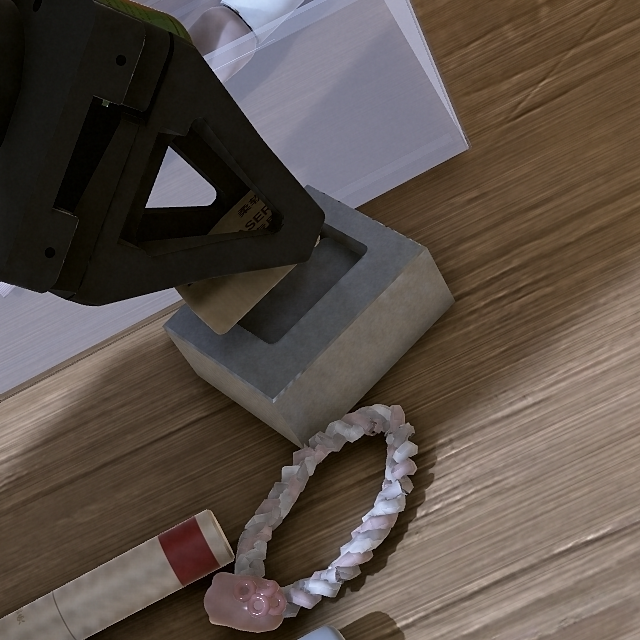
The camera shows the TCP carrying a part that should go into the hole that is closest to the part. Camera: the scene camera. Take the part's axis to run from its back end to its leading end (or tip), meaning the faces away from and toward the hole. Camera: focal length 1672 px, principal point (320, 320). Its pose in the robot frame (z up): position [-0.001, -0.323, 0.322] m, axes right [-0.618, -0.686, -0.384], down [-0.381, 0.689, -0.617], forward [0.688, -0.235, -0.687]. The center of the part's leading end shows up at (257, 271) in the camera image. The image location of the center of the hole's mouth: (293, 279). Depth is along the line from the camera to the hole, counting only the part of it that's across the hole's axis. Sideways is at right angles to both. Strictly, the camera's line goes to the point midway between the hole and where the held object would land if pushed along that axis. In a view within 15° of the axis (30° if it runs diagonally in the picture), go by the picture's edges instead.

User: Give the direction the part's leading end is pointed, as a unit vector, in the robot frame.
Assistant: [-0.18, -0.13, -0.97]
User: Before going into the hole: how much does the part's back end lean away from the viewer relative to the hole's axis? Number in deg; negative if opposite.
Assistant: 8
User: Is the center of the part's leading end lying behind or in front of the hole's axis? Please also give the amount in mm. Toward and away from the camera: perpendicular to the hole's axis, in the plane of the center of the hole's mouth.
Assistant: in front, 2.5 mm
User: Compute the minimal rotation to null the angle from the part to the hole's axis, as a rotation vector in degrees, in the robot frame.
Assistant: [8, -10, 0]
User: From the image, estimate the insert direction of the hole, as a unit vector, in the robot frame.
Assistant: [0.00, 0.00, -1.00]
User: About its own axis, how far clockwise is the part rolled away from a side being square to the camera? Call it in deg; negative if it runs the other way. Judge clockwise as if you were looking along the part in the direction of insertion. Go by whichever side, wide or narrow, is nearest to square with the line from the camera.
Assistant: 2
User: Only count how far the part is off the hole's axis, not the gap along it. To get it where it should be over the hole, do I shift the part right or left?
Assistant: right
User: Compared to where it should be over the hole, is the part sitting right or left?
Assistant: left
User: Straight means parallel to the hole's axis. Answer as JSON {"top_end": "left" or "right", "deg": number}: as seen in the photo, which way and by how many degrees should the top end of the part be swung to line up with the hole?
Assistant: {"top_end": "right", "deg": 11}
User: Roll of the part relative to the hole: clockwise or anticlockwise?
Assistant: clockwise
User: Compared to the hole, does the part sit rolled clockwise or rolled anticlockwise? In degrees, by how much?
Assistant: clockwise, 12°
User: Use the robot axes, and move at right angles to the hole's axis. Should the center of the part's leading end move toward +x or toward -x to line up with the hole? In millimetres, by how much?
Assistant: 0.0 mm
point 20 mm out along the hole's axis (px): (265, 233)
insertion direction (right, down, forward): [0.38, 0.62, 0.69]
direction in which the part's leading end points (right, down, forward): [0.58, 0.58, 0.58]
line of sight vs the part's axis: 58°
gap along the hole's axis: 12.0 mm
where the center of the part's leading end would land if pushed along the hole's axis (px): (274, 298)
